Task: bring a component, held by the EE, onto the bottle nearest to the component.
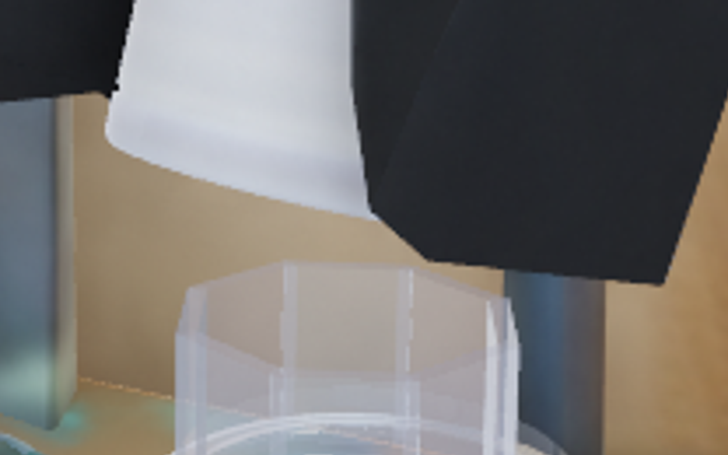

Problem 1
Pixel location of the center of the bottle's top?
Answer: (346, 315)
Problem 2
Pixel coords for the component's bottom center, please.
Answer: (320, 182)
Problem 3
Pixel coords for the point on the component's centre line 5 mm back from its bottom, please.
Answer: (336, 109)
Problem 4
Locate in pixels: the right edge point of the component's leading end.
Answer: (540, 230)
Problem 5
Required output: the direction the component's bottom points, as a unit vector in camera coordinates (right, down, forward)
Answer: [-0.21, 0.98, 0.01]
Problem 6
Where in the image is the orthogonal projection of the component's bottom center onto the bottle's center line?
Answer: (349, 176)
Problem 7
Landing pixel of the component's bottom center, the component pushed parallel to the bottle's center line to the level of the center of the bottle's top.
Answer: (318, 323)
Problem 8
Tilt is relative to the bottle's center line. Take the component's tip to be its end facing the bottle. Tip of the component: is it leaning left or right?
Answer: Left.
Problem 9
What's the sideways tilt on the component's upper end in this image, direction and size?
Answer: Right, 11°
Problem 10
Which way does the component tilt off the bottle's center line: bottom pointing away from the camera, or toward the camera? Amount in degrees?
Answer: toward, 10°
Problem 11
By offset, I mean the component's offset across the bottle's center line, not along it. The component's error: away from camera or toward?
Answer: Toward the camera.
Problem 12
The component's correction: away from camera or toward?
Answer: Away from the camera.
